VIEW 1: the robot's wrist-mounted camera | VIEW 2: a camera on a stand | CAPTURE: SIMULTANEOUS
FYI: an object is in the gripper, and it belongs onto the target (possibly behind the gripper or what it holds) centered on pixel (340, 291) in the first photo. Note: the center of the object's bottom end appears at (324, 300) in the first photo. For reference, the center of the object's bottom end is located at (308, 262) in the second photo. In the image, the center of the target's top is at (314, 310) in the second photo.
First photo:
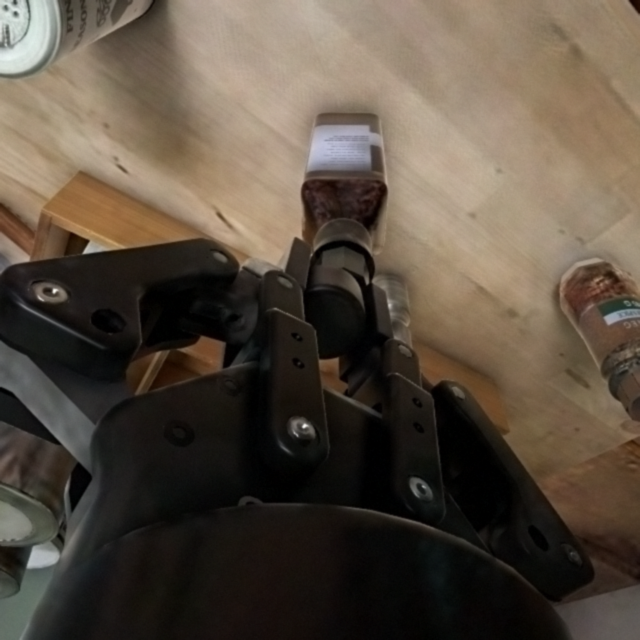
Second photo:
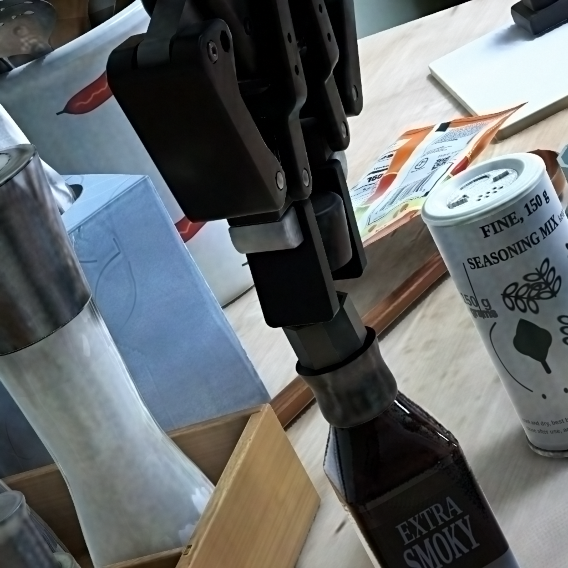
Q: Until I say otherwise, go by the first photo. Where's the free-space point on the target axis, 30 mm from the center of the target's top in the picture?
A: (338, 347)
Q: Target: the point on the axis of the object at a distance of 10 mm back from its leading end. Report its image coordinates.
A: (324, 313)
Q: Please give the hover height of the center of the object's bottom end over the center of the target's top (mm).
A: 12.2
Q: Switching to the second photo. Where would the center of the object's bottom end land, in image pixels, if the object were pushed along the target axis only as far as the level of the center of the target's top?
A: (325, 296)
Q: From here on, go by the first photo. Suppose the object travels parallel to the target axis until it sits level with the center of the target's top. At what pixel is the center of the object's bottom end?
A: (325, 279)
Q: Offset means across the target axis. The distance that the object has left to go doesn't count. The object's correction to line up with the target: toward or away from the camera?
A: Away
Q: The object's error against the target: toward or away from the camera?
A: Toward
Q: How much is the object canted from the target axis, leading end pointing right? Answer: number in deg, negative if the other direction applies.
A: -1.9
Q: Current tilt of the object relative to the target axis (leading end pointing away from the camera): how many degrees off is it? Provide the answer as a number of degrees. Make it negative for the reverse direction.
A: 13.3
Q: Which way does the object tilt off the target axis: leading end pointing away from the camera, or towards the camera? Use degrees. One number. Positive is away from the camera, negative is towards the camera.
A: 13.3
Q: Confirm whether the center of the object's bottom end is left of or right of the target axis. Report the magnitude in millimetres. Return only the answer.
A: 5.7 mm left
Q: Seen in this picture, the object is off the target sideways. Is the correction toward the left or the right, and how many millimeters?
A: Toward the right, 5.7 mm
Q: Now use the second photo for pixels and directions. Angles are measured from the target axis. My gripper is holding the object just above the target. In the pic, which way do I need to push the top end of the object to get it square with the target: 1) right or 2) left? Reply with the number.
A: 2
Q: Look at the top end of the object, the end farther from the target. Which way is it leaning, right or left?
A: Right
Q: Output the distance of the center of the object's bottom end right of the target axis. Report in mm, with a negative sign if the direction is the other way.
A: 4.8
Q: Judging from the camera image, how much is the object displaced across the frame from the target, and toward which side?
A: 4.8 mm toward the right
